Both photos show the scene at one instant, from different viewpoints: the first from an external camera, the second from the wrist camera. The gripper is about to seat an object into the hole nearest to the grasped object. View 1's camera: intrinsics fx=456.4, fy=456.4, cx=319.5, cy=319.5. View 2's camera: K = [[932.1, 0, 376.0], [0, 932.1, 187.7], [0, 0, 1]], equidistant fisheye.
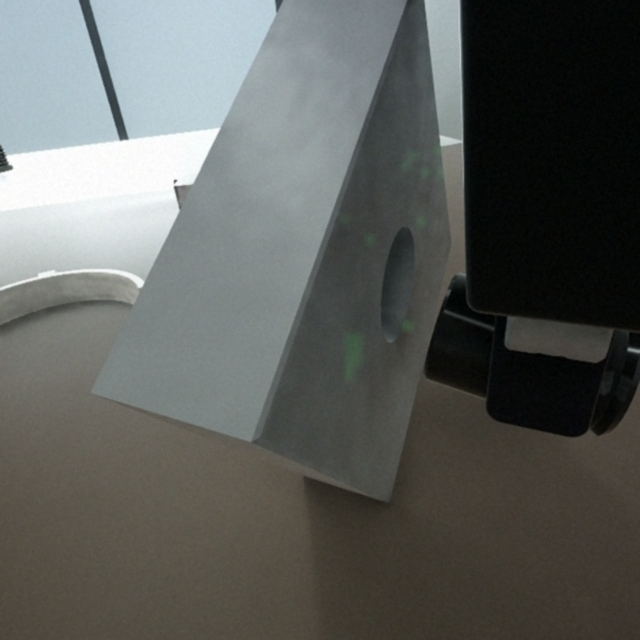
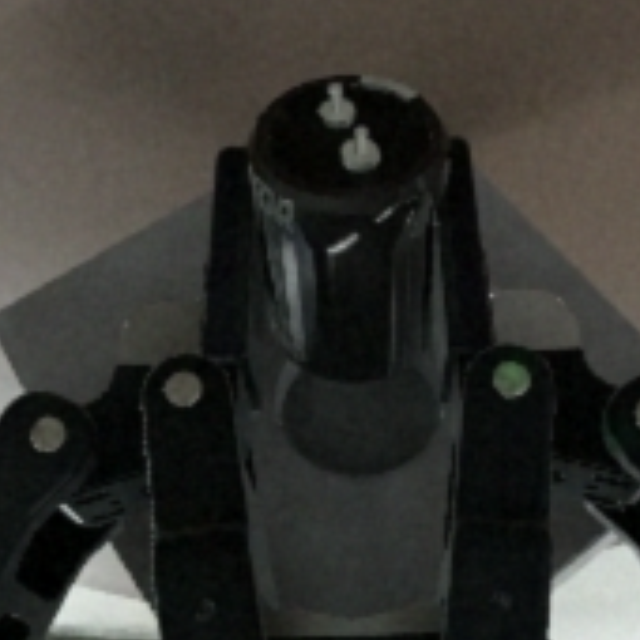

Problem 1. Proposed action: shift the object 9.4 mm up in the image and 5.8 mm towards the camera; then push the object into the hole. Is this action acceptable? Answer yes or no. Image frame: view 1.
No. Swing the object's tail end 8 degrees up in the image and 4 degrees towards the camera, pivoting on its leading end. Then make that move, and guide it straight in.
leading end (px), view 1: (439, 325)
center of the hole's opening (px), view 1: (399, 285)
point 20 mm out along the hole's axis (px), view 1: (476, 294)
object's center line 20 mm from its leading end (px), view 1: (516, 348)
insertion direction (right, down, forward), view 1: [-0.90, -0.15, 0.40]
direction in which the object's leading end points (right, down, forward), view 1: [-0.90, -0.29, 0.32]
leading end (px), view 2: (354, 317)
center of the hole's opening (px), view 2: (358, 397)
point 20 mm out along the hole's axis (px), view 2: (356, 349)
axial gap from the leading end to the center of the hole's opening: 11.2 mm
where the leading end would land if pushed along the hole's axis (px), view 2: (355, 345)
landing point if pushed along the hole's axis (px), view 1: (399, 319)
